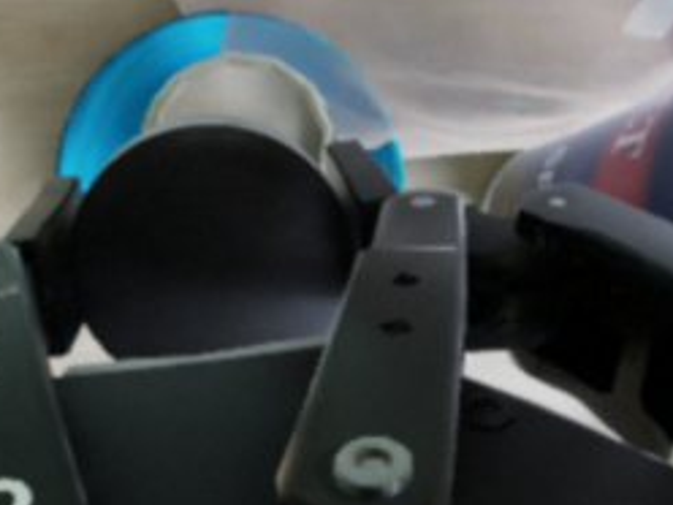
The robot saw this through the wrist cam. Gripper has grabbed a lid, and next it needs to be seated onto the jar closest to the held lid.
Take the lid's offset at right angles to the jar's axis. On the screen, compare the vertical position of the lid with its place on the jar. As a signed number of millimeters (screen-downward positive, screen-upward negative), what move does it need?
-26.0 mm

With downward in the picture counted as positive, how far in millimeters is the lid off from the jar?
+26.0 mm

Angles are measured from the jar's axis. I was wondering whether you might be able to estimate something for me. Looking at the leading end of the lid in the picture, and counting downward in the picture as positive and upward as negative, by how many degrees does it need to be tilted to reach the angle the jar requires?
+20°

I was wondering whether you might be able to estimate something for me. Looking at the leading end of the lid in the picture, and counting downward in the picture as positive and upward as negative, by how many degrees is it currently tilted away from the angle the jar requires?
-20°

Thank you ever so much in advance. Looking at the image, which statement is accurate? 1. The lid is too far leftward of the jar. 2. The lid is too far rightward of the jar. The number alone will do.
1

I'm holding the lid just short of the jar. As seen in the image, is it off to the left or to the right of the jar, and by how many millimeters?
To the left, 6.9 mm

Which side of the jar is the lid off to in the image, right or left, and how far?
Left, 6.9 mm
